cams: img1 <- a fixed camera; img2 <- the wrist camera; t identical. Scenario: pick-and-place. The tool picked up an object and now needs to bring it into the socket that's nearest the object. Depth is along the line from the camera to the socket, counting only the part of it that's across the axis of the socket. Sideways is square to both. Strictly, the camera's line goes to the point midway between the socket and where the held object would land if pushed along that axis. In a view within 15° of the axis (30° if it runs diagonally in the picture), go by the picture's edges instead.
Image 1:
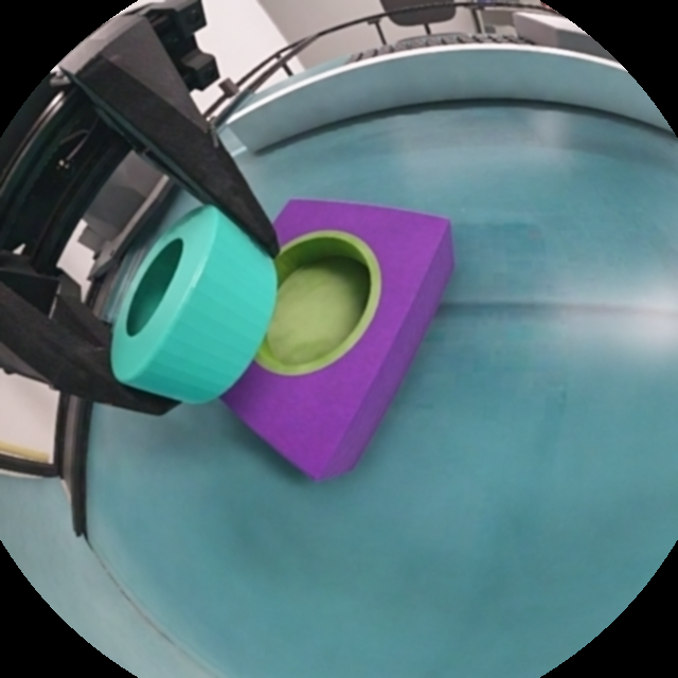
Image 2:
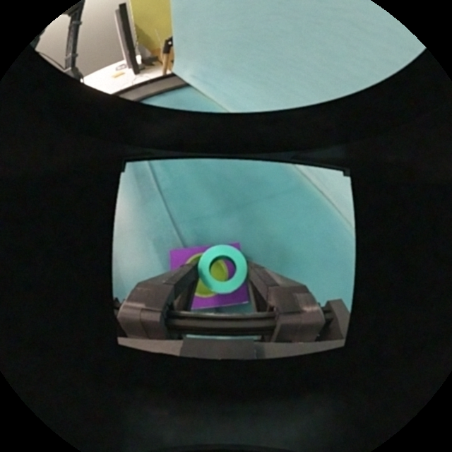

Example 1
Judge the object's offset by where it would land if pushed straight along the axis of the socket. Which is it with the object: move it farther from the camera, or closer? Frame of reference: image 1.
Move it closer to the camera, 1.9 mm.
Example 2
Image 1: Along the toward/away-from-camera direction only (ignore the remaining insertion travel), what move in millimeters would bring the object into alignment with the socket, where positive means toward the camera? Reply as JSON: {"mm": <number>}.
{"mm": 1.9}
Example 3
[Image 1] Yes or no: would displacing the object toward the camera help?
Yes
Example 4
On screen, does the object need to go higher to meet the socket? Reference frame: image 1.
Yes
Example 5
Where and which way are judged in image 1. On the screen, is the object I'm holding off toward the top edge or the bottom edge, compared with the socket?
bottom
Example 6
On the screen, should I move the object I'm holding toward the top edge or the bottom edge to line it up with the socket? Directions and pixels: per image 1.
top
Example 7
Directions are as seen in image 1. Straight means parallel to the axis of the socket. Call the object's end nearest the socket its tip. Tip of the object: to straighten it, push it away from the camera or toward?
Away
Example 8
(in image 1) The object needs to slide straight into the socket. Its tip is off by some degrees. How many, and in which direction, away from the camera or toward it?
4 degrees, toward the camera.
